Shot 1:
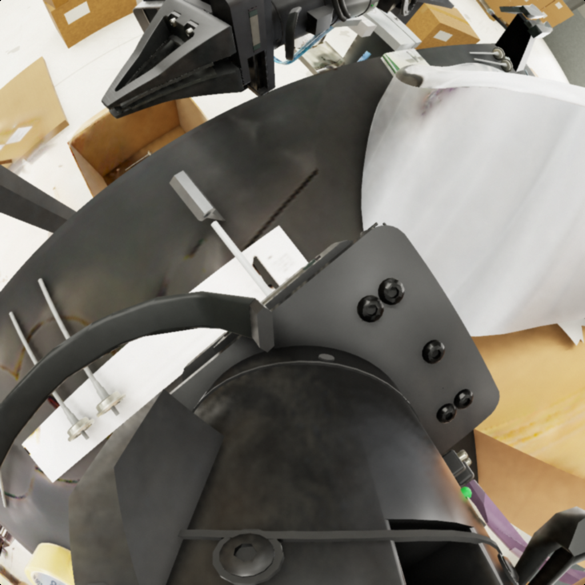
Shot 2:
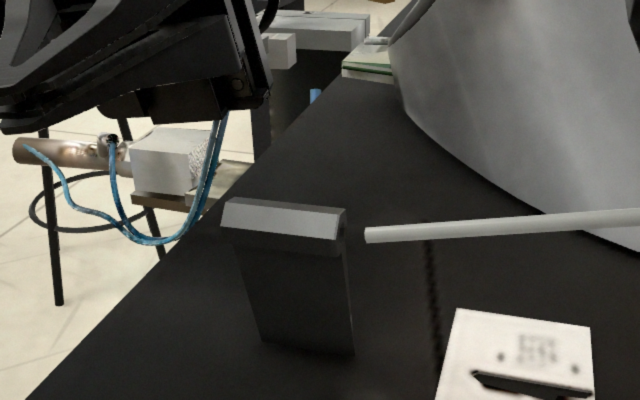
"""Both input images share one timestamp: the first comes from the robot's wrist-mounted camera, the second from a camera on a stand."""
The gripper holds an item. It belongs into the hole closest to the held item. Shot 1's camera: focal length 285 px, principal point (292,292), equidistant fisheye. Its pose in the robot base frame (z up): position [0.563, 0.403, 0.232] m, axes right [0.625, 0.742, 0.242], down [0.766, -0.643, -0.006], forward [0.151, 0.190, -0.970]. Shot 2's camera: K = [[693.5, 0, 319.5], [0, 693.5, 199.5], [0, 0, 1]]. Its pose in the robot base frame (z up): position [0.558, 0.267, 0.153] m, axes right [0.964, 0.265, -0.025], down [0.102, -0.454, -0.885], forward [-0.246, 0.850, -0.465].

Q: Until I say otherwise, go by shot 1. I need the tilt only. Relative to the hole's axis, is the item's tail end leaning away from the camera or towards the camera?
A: Towards

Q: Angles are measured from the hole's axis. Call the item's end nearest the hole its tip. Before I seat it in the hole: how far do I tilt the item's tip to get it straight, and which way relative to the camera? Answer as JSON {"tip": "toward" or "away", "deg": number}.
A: {"tip": "toward", "deg": 14}

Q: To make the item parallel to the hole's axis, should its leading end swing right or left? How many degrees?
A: Left, 1 degree
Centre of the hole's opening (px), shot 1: (207,214)
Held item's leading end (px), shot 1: (213,223)
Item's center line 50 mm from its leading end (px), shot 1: (262,285)
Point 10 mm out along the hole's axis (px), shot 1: (216,226)
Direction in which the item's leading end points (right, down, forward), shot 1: [-0.63, -0.77, 0.09]
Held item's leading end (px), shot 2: (367,235)
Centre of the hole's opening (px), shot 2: (341,232)
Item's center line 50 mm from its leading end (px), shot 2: (561,222)
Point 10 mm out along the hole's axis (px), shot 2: (377,237)
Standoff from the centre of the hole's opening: 7.1 mm
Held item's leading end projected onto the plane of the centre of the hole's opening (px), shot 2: (341,232)
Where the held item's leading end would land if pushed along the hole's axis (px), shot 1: (207,214)
